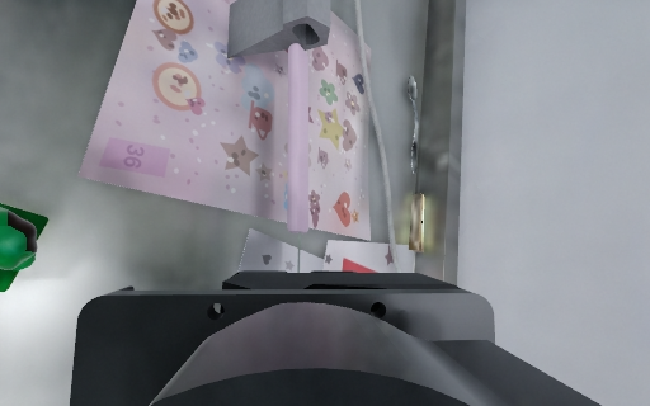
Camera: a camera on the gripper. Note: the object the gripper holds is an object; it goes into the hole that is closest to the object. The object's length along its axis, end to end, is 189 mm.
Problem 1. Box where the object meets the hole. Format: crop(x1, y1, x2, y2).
crop(210, 0, 350, 140)
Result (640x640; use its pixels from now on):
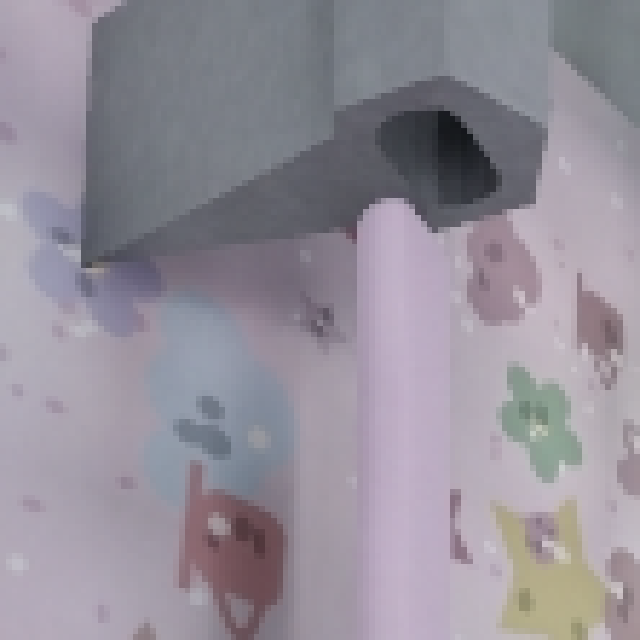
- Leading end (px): (405,226)
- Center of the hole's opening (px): (439,159)
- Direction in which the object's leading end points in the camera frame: [0.00, -0.99, 0.14]
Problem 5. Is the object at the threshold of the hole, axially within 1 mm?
No
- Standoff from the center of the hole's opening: 8 mm
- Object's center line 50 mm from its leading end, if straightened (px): (400,601)
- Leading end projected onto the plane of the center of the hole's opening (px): (406,170)
